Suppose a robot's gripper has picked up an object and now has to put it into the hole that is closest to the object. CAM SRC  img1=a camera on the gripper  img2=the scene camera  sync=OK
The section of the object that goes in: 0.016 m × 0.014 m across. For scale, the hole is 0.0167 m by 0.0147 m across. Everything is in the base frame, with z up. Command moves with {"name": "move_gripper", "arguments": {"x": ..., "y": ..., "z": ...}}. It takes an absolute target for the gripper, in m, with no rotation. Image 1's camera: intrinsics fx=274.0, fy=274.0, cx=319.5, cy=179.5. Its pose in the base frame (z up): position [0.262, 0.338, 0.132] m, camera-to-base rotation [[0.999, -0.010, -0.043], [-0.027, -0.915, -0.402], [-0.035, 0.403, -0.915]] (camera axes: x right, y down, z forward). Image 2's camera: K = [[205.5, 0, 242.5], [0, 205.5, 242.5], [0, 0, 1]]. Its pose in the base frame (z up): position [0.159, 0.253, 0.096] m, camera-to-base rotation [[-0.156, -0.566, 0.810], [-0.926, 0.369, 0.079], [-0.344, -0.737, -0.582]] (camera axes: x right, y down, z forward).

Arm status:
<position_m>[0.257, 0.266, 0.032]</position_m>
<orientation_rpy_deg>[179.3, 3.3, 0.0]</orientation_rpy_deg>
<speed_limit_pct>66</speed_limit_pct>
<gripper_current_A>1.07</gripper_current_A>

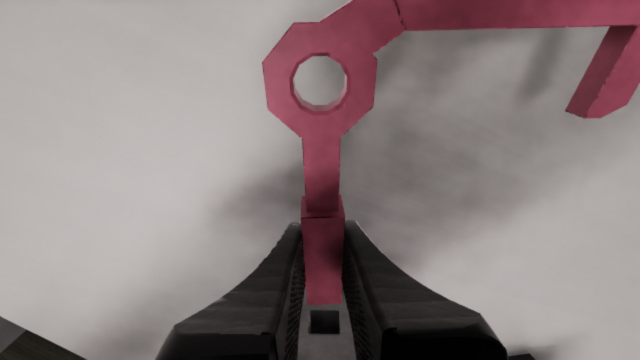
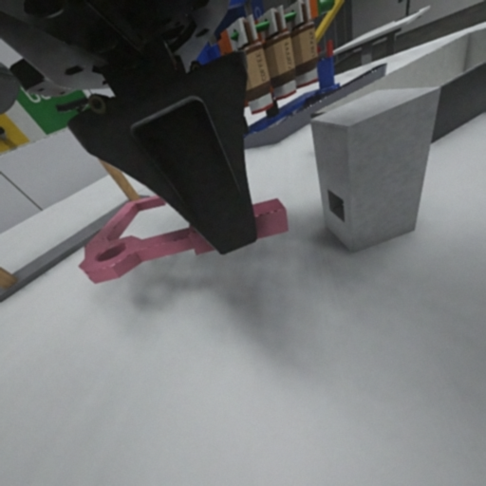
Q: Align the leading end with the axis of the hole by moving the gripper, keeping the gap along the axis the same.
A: {"name": "move_gripper", "arguments": {"x": 0.256, "y": 0.266, "z": 0.025}}
